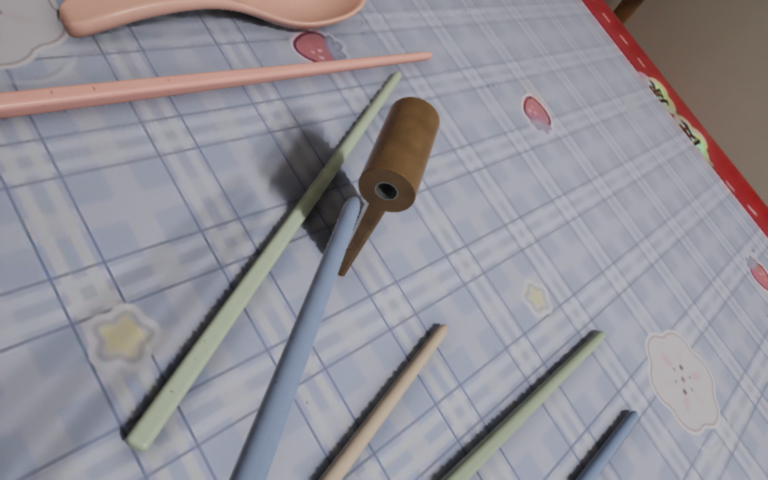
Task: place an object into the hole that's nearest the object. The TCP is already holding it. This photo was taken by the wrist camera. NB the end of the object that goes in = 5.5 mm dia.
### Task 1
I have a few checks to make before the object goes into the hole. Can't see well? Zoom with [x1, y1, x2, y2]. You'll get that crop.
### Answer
[290, 130, 440, 280]
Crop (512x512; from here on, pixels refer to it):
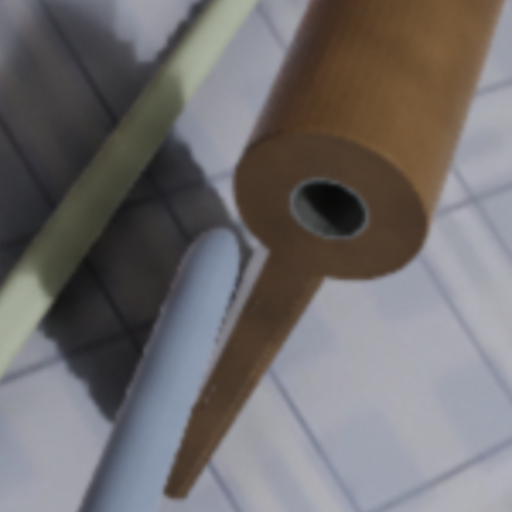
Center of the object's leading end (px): [223, 233]
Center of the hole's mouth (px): [329, 209]
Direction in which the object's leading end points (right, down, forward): [0.16, -0.60, 0.78]
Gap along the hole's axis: 8.3 mm
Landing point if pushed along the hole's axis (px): [249, 174]
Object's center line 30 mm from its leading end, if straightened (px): [115, 482]
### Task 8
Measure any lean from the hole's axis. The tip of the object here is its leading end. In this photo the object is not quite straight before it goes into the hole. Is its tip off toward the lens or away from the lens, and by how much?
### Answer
Away from the lens, 14°
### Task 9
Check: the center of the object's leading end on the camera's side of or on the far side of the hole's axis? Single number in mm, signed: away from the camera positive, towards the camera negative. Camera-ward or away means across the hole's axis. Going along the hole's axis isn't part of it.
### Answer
-0.3
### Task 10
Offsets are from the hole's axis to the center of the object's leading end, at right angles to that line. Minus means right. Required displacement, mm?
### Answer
-8.4 mm
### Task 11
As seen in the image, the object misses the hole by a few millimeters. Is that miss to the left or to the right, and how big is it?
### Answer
To the left, 8.4 mm
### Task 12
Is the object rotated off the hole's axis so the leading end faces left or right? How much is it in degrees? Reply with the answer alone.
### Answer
Left, 2°
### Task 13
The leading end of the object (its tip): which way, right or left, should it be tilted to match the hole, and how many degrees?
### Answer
Right, 2°
